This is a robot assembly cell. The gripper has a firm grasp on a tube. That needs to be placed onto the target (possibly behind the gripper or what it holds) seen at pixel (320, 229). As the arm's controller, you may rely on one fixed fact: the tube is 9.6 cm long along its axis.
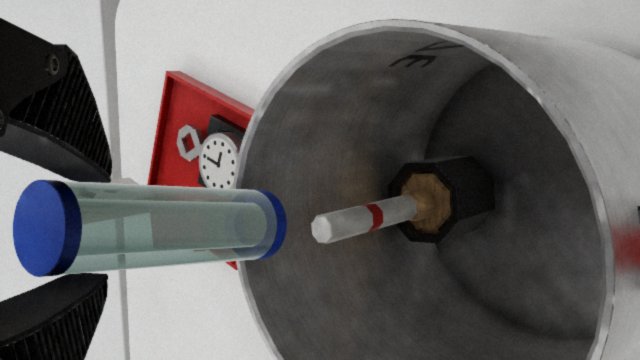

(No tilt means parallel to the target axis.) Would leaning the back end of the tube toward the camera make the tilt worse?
Yes
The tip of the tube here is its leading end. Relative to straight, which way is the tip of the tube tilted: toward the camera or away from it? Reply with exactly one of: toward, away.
away
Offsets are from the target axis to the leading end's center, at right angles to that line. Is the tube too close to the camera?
No.
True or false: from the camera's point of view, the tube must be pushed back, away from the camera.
False
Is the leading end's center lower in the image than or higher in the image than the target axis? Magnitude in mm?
8.2 mm higher
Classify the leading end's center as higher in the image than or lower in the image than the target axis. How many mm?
8.2 mm higher
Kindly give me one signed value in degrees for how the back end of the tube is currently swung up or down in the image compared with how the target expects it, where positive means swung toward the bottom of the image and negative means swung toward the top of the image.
-7.8°
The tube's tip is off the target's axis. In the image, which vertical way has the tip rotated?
Down
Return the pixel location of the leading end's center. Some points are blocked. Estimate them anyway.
(260, 224)
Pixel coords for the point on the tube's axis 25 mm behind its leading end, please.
(215, 225)
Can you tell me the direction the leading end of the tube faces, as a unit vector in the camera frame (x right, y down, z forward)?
[0.60, 0.04, 0.80]
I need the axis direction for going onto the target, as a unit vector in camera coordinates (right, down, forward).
[0.65, -0.11, 0.75]
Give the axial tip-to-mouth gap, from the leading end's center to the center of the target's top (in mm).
29.2
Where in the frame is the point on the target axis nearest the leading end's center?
(273, 242)
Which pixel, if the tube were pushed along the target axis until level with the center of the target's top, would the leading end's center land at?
(308, 213)
